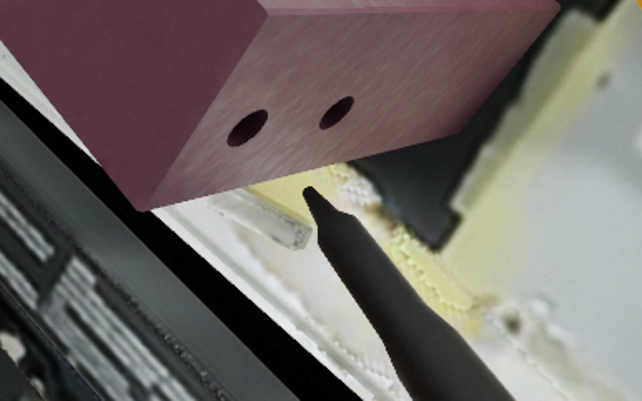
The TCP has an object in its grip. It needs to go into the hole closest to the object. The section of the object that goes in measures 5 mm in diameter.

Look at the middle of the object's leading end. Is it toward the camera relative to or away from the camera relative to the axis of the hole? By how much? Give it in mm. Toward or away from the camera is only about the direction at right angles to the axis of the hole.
2.6 mm toward

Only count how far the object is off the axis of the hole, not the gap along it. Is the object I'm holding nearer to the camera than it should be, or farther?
It's nearer than it should be.

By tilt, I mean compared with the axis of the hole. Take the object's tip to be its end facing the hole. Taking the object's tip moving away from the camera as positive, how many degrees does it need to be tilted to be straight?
-24.9°

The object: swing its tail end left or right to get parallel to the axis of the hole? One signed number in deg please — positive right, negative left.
3.9

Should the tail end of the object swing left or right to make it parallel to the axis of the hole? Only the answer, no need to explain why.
Right
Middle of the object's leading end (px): (307, 191)
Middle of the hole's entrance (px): (247, 128)
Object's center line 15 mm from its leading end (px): (377, 286)
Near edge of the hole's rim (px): (240, 120)
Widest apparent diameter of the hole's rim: 52 px
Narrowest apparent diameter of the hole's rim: 20 px
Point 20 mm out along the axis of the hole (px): (366, 262)
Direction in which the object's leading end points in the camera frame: [-0.45, -0.56, 0.70]

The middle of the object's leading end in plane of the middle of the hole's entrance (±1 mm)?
No
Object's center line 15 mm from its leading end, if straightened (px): (404, 299)
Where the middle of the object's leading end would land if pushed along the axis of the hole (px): (243, 119)
